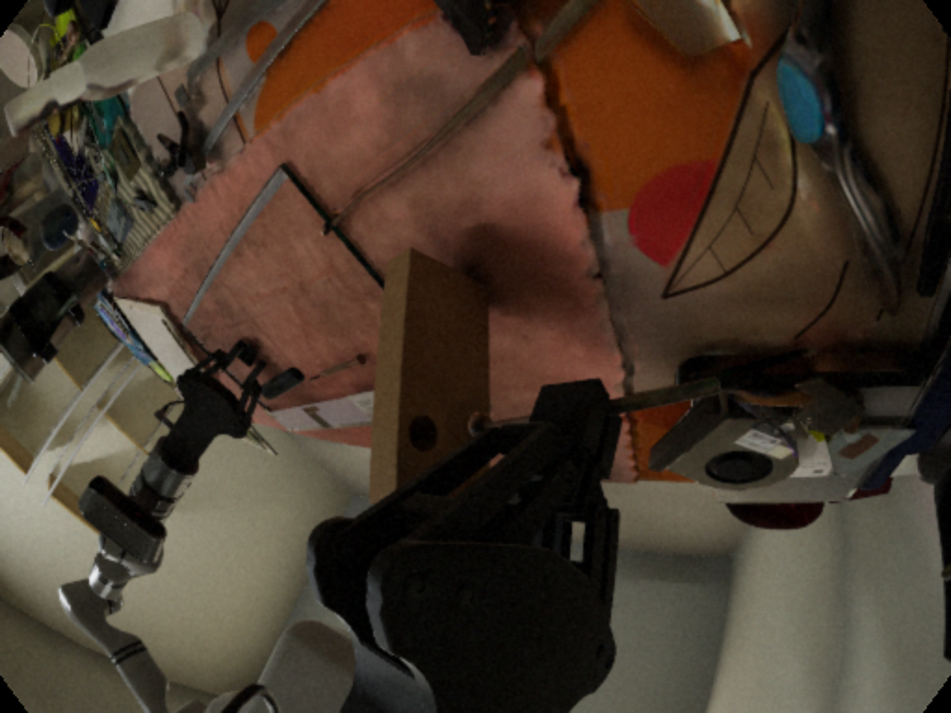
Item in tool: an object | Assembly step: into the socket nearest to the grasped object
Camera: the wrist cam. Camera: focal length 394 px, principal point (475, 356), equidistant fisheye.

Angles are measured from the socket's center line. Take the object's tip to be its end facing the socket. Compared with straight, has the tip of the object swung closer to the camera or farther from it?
closer
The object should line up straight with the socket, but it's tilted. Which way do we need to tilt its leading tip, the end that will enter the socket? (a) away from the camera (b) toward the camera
a
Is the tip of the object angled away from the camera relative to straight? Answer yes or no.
no
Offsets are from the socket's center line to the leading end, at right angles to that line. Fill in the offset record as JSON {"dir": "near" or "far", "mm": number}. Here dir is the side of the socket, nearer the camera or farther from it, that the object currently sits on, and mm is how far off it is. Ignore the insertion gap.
{"dir": "far", "mm": 7.7}
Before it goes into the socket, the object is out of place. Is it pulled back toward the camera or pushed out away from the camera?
Pushed out
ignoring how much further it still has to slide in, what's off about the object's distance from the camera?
it's too far
